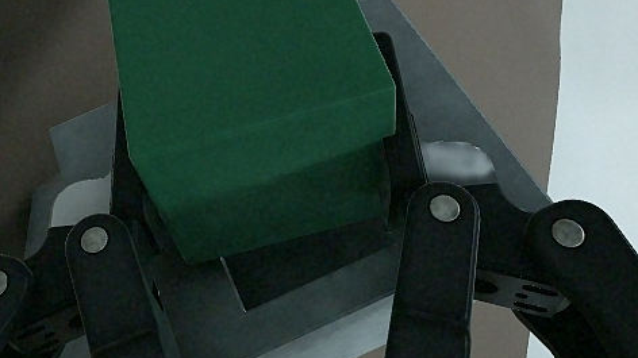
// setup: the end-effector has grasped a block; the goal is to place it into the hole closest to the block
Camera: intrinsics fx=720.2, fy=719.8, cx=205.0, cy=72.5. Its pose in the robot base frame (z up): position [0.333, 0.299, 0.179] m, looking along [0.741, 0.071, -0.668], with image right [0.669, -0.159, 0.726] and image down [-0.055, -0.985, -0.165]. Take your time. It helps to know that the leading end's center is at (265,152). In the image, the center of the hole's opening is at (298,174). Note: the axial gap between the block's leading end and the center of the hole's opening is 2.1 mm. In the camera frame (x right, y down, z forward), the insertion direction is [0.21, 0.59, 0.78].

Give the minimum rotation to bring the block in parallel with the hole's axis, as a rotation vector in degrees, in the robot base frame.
[0, -1, 1]
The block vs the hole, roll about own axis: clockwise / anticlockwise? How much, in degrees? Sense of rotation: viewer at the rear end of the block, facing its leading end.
10° clockwise
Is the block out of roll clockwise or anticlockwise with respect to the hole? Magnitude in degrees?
10° clockwise
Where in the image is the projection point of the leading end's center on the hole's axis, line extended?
(297,170)
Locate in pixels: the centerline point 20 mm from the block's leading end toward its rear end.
(254,106)
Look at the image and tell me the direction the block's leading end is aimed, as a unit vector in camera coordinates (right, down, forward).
[0.19, 0.60, 0.77]
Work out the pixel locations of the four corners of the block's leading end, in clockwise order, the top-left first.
(157,101), (332,54), (395,213), (187,267)
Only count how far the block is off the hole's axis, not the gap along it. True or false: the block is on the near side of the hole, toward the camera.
False
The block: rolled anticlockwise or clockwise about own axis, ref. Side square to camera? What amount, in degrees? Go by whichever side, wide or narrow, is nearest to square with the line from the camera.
1° anticlockwise
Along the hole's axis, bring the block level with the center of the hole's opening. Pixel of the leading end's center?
(266,156)
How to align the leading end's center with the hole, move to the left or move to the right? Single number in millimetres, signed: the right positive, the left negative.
6.4
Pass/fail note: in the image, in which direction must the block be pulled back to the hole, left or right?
Right
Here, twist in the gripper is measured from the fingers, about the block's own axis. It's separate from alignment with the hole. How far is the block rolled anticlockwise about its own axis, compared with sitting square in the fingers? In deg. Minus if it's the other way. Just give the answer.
9
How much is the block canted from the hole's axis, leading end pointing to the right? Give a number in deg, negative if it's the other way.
-1
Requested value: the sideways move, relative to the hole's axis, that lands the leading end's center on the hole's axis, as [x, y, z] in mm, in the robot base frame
[1.1, -5.2, 7.8]
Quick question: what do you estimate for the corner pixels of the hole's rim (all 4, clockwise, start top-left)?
(170,137), (344,60), (450,218), (243,313)
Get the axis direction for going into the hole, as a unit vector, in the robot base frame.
[0.69, -0.56, -0.47]
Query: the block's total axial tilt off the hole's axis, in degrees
1
